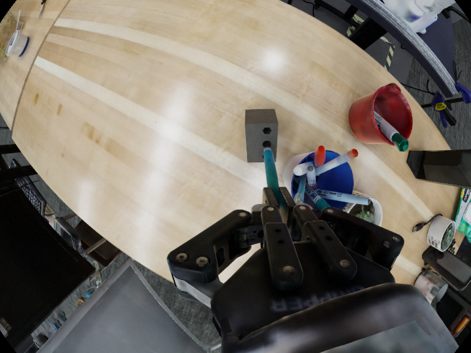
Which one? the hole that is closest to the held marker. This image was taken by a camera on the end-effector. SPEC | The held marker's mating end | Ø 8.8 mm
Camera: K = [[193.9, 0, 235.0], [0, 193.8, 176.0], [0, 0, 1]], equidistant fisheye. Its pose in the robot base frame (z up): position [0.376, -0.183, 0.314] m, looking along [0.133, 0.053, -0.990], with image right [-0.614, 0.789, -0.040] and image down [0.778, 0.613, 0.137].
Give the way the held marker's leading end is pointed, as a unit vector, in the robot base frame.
[-0.42, -0.30, -0.86]
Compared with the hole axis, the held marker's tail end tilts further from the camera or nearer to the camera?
Nearer
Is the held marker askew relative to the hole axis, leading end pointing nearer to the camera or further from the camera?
Further
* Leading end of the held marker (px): (267, 146)
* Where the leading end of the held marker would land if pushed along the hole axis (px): (266, 146)
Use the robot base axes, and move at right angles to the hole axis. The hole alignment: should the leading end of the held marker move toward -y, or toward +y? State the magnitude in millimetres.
-y, 2 mm
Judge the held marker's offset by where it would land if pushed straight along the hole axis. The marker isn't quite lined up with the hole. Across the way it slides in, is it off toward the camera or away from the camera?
away
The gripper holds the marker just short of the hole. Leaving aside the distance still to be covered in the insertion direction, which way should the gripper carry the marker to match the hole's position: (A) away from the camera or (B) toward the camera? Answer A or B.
B
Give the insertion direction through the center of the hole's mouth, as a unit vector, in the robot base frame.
[-0.50, -0.36, -0.79]
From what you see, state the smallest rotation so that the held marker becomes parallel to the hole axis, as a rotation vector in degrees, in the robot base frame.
[-4, 6, 0]
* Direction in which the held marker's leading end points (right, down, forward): [0.05, -0.63, 0.78]
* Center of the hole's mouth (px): (266, 144)
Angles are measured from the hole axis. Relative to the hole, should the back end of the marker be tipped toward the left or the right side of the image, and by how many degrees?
Toward the left side, 2 degrees
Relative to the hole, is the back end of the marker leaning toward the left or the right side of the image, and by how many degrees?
Toward the right side, 2 degrees
